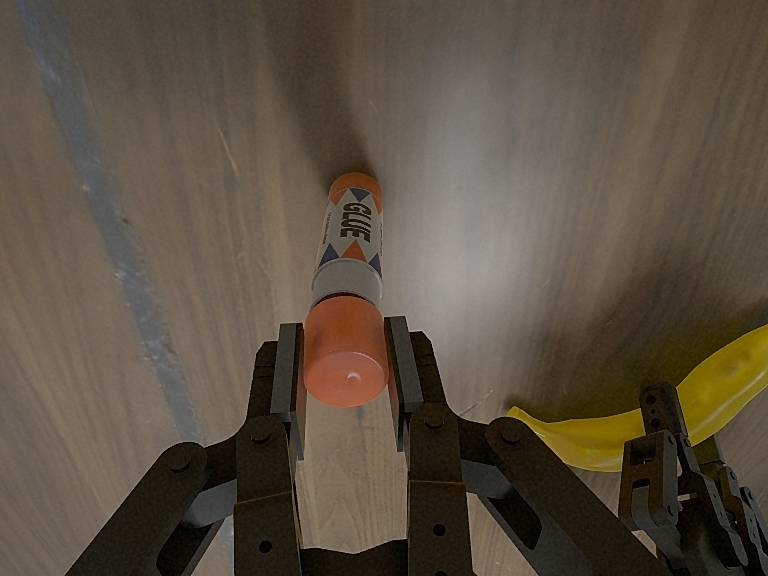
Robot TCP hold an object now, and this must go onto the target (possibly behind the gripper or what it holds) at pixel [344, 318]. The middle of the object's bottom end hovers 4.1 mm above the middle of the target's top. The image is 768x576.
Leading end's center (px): x=344, y=327
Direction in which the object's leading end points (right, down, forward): [-0.09, -0.59, 0.80]
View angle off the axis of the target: 40°
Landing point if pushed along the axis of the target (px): x=345, y=319
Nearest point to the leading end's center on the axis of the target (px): x=343, y=326
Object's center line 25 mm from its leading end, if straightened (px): x=339, y=380
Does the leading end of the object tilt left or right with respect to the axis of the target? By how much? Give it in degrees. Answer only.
Left, 5°
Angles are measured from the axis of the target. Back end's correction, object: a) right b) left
b
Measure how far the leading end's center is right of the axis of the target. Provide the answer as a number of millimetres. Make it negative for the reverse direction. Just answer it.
0.3
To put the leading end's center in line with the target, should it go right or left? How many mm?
Left, 0.3 mm
